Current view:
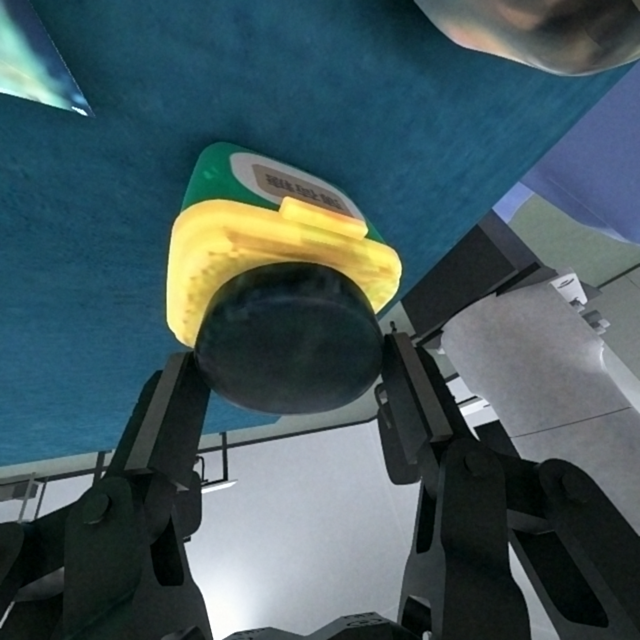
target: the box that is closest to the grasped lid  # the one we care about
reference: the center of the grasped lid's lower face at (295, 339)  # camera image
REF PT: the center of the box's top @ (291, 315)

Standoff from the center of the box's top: 13 mm
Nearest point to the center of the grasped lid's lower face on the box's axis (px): (297, 343)
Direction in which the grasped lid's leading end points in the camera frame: [-0.10, -0.68, 0.73]
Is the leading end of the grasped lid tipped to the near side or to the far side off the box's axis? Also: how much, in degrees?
Far side, 16°
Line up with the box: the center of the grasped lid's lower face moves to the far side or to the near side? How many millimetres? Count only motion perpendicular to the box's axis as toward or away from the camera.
Far side, 3 mm
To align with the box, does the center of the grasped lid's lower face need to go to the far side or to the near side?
Far side
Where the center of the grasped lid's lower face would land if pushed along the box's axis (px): (289, 311)
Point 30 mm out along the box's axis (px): (305, 383)
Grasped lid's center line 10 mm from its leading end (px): (295, 360)
